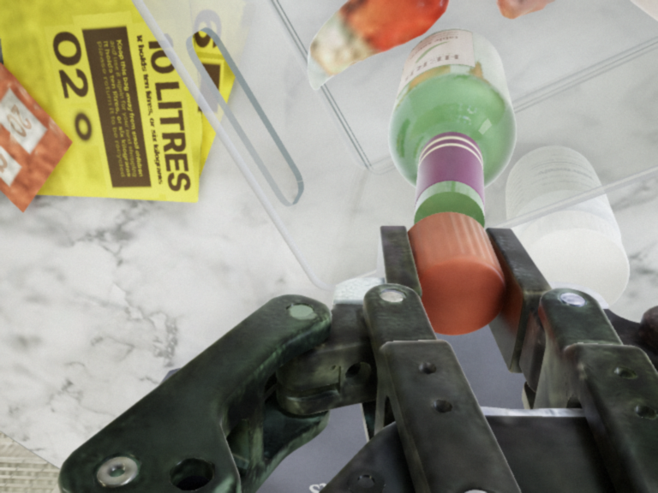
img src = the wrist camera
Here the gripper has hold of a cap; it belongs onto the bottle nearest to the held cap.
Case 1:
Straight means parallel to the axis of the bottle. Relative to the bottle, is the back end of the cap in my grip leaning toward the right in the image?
Yes

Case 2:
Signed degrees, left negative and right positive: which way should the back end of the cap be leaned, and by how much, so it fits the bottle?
-9.3°

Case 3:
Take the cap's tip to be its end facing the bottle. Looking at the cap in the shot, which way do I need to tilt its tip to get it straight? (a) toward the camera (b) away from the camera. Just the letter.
b

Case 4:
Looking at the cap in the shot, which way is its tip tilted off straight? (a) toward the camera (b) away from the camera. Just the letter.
a

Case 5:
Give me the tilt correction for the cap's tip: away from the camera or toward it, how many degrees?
Away from the camera, 2.0°

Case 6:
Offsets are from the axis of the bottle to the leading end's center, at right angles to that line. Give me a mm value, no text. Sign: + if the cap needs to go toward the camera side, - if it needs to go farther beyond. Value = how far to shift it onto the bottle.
-2

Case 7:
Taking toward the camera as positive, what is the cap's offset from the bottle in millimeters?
2 mm

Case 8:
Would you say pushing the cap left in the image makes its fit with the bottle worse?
Yes

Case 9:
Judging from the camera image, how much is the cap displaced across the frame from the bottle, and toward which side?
1 mm toward the left

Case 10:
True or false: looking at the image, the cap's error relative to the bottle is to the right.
False
